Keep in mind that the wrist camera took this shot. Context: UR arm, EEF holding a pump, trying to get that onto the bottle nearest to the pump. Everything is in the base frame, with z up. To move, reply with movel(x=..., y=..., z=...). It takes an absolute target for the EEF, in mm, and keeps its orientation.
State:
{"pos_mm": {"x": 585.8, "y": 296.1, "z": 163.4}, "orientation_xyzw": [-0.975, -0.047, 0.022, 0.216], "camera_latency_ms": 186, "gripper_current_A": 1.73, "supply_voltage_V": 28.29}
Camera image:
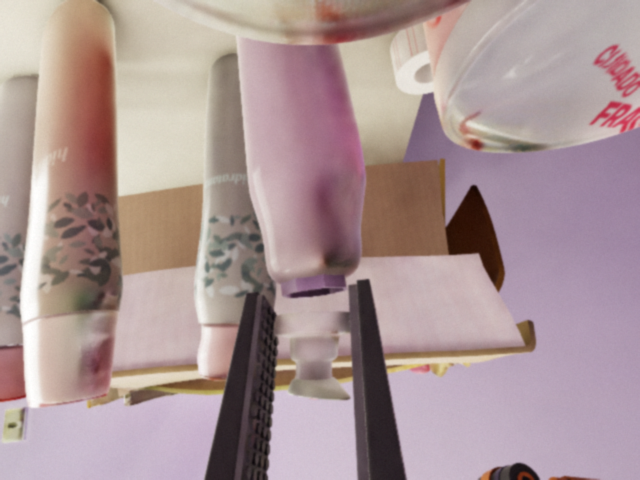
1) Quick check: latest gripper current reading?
1.73 A
